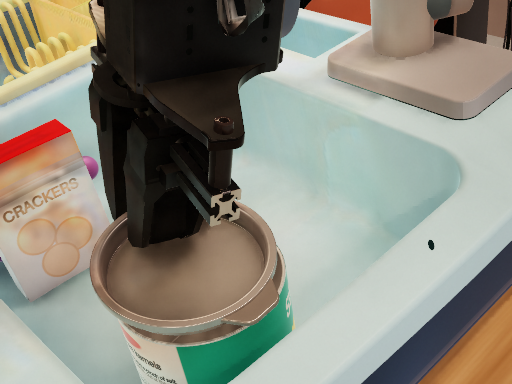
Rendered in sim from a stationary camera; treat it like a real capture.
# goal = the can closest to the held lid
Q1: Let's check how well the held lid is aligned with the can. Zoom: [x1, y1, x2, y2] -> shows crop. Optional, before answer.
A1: [50, 84, 350, 384]
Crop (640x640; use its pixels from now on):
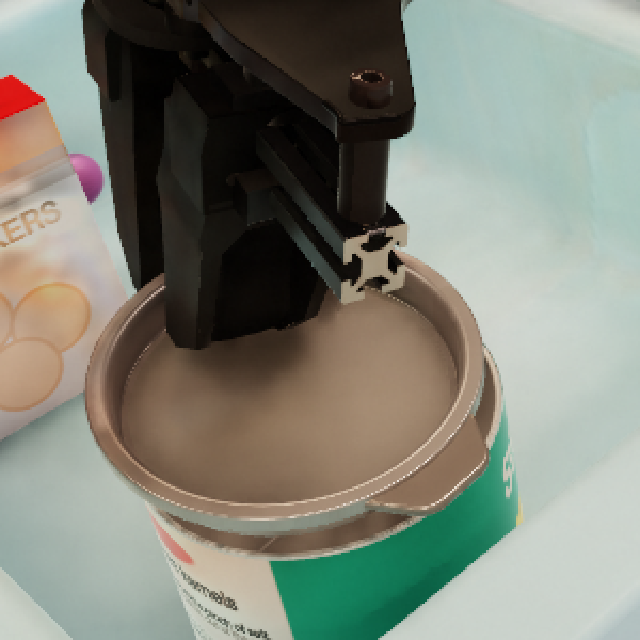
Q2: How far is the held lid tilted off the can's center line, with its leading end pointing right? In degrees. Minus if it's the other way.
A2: -5
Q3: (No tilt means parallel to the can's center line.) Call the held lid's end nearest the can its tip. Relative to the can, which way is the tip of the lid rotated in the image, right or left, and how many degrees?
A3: Left, 5 degrees
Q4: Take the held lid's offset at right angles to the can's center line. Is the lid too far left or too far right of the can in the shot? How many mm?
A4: Left, 3.5 mm
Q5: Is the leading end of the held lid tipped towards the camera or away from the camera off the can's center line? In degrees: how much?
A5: 4 degrees away
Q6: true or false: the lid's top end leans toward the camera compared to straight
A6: true
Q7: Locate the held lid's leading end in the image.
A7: [290, 400]
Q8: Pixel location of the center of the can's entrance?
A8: [316, 411]
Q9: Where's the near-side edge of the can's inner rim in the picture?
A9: [353, 541]
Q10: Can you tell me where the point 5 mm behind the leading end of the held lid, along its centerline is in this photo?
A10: [286, 377]
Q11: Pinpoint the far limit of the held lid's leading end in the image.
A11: [262, 289]
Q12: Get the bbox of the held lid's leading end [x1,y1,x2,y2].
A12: [119, 284, 462, 538]
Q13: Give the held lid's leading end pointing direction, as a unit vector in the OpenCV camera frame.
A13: [0.05, 0.76, 0.64]
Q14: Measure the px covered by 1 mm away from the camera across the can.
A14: 4.2
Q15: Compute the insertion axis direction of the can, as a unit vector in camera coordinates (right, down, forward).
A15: [0.14, 0.79, 0.60]
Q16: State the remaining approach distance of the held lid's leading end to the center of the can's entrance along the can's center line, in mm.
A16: 3.7 mm
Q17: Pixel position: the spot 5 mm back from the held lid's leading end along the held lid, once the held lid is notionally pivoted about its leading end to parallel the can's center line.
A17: [283, 377]
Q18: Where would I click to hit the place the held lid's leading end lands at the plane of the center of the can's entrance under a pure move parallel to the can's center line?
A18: [295, 416]
